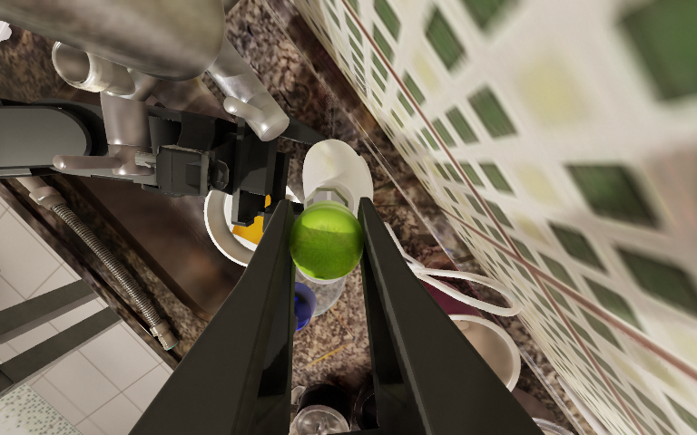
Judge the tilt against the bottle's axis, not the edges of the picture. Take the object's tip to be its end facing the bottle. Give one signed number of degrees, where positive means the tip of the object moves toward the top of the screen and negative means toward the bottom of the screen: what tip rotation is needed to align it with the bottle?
4
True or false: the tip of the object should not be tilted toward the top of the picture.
False
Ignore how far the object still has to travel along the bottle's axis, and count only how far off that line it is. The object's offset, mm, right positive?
1.4 mm
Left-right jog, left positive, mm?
1.4 mm
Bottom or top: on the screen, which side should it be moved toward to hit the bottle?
top
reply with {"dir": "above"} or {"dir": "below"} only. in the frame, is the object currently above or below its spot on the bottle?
{"dir": "below"}
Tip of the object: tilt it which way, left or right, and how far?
10° to the right
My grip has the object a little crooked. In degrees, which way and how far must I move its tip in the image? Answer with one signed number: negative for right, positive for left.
-10°
